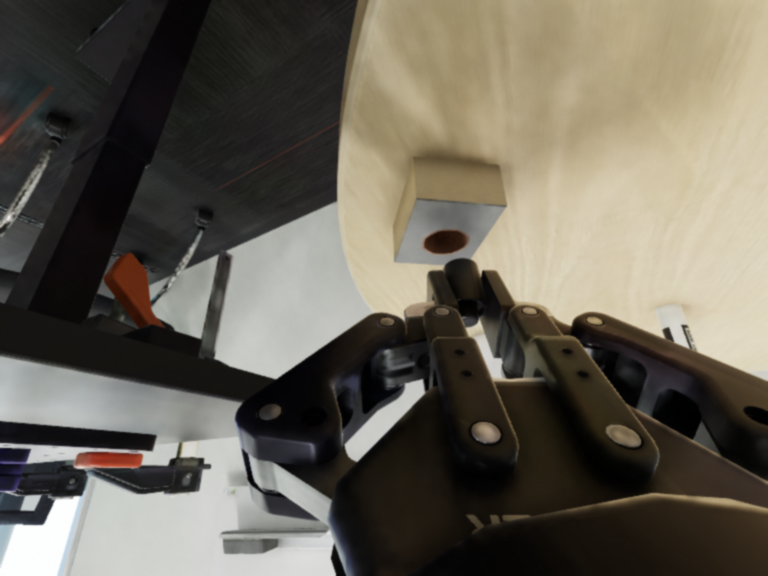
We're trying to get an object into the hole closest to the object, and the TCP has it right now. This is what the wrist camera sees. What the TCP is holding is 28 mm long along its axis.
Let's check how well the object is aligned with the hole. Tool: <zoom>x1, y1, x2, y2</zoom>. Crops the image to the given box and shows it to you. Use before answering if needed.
<zoom>350, 170, 520, 340</zoom>
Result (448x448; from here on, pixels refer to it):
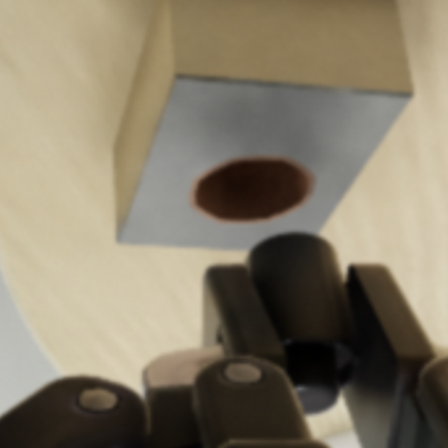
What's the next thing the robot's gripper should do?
Swing the object's rear end 11° farther from the camera, pivoting on its leading end. Shift the object 5.3 mm left. Then slide it straight in.
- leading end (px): (290, 261)
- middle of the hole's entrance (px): (251, 191)
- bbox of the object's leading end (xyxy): [243, 231, 337, 289]
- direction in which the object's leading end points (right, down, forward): [0.02, -0.80, 0.60]
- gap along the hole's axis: 15.2 mm
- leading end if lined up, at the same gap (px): (259, 266)
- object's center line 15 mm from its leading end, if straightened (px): (300, 340)
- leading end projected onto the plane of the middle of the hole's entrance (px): (281, 186)
